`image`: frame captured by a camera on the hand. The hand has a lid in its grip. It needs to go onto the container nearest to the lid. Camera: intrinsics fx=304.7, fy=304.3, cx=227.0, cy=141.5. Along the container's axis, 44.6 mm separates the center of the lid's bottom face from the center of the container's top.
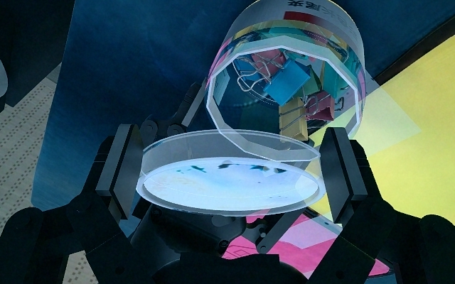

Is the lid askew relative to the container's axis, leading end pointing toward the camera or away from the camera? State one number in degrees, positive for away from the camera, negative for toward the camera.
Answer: -14
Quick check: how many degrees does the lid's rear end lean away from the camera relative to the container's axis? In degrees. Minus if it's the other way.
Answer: 14
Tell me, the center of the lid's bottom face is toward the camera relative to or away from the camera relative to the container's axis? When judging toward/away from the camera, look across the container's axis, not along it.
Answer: Away
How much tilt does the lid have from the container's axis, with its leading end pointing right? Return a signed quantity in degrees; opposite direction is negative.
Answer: -14
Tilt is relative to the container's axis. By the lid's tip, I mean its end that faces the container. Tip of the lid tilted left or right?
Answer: Left
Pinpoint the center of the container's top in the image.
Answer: [278, 114]
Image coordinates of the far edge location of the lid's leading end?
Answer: [223, 197]
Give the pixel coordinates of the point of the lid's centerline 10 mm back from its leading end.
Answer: [230, 189]
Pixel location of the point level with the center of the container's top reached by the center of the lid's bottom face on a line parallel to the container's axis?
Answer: [247, 119]
